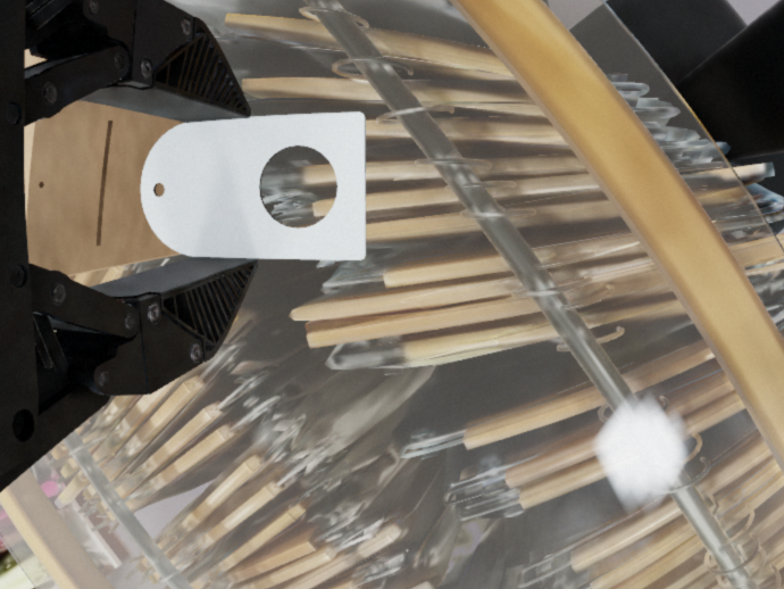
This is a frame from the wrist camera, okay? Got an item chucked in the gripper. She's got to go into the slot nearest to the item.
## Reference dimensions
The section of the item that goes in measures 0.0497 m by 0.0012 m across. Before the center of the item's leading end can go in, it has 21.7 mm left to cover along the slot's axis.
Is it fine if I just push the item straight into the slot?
No. Swing the item's back end 10° down in the image and 5° closer to the camera, pivoting on its leading end. Then push it straight in.
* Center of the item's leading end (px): (141, 190)
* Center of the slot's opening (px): (103, 183)
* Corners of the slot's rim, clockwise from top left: (108, 120), (112, 120), (100, 245), (96, 246)
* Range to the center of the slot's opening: 23.6 cm
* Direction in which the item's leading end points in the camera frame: [-0.99, -0.01, 0.10]
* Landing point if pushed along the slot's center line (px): (102, 183)
